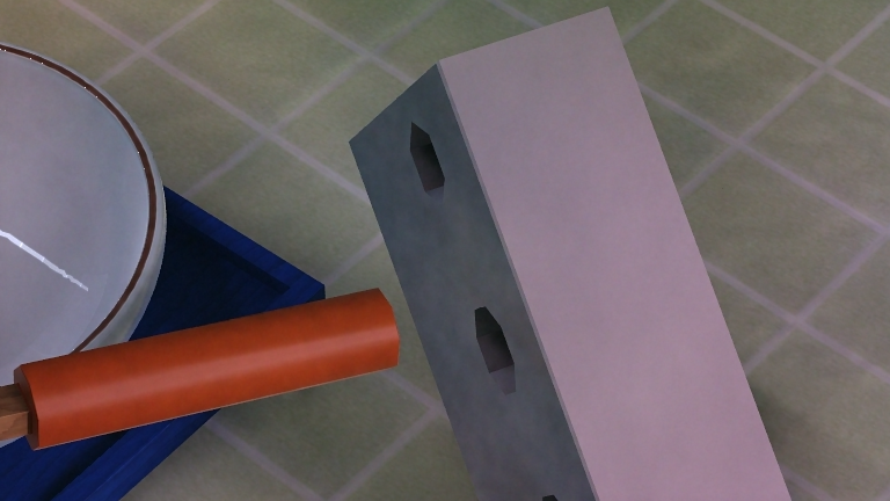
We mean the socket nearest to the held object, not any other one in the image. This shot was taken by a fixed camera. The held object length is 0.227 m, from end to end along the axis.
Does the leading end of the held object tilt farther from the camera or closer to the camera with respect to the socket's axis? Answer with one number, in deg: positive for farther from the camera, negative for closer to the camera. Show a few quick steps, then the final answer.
If it were straight, the held object would be seen about 75° from end-on
It's seen about 70° from end-on
Its rear end leans 75 - 70 = 5° closer to the camera, so its leading end points farther from the camera
Final answer: +5

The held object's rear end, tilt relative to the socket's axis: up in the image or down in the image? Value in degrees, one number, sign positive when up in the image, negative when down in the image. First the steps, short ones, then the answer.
Leading end at (383, 328)
50 mm back along its center line: (146, 381)
If it were straight, that would be at (149, 410)
The difference has a component of 28.5 px up in the image
At about 5.16 px/mm, that's 28.5 / 5.16 = 5.5 mm
Its rear end leans asin(5.5 / 50) = 6° that way, so its leading end points down in the image
Final answer: +6

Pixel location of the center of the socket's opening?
(495, 350)

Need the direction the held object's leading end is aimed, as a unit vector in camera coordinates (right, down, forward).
[0.91, -0.19, 0.37]

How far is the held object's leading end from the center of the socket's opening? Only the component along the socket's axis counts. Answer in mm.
20.6 mm

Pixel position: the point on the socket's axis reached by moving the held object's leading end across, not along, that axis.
(402, 383)

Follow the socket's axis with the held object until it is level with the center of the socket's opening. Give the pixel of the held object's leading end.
(476, 296)

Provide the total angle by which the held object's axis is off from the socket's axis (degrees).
8°
